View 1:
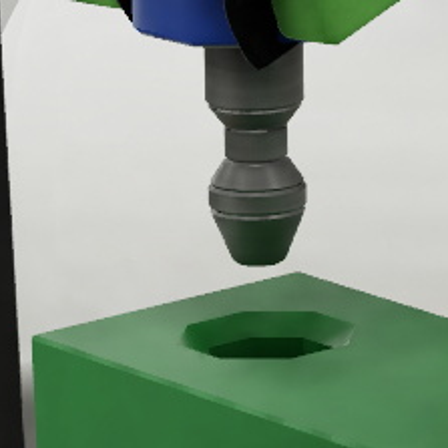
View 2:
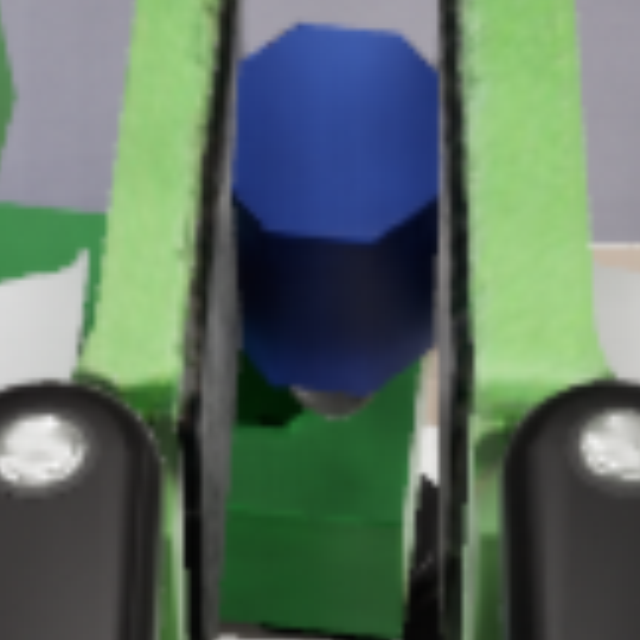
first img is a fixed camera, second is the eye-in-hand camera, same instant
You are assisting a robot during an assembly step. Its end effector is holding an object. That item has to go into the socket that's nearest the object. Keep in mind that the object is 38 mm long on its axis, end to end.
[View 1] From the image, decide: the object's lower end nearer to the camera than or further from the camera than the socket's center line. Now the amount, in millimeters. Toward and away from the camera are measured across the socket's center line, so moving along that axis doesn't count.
7.1 mm further

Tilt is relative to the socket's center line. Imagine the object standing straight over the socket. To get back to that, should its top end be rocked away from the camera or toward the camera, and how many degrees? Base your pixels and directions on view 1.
Toward the camera, 2 degrees.

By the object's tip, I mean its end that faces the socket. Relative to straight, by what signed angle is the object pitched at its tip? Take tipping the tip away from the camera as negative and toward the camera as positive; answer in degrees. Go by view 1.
+2°
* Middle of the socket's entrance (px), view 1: (266, 334)
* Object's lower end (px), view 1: (259, 261)
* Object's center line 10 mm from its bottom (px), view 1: (255, 123)
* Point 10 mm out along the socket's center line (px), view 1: (261, 196)
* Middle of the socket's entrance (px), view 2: (265, 363)
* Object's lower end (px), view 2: (334, 397)
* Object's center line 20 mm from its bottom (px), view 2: (334, 266)
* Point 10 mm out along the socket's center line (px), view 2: (260, 297)
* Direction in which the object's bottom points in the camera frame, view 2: [-0.01, 0.66, 0.75]
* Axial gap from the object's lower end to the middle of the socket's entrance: 3.3 mm
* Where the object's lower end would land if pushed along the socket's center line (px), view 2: (335, 418)
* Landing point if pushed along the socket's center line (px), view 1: (261, 307)
